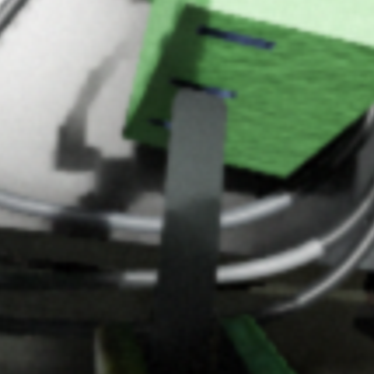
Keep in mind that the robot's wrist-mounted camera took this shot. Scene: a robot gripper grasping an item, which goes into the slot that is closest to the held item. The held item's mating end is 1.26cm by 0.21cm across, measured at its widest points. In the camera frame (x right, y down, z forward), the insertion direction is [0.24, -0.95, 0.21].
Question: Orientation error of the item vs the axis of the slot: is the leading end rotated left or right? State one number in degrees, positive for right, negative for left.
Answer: -5
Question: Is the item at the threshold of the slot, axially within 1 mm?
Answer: yes
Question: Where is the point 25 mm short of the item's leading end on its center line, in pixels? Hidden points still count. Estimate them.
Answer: (192, 191)
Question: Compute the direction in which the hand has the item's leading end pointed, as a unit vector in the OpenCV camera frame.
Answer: [0.17, -0.92, 0.36]
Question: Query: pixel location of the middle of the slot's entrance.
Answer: (202, 88)
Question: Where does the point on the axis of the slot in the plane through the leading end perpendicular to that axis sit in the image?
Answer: (201, 91)
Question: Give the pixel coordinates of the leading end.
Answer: (201, 92)
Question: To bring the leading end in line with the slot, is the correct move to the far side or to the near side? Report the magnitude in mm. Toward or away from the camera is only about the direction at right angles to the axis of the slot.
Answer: 0.5 mm to the near side
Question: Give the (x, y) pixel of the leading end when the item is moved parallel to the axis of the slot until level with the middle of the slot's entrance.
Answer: (202, 89)
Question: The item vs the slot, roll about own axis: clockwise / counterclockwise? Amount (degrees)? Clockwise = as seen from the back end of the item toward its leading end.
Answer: Unclear from this view: somewhere between 30° clockwise and 1° clockwise. I'd look again from closer, or from another side.
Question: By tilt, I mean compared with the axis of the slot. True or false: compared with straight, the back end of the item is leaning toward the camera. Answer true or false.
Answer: true
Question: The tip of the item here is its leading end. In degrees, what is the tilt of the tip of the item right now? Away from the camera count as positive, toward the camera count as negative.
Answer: +8°
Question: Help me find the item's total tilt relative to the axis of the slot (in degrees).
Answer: 9
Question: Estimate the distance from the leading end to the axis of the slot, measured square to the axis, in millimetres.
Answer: 0.5
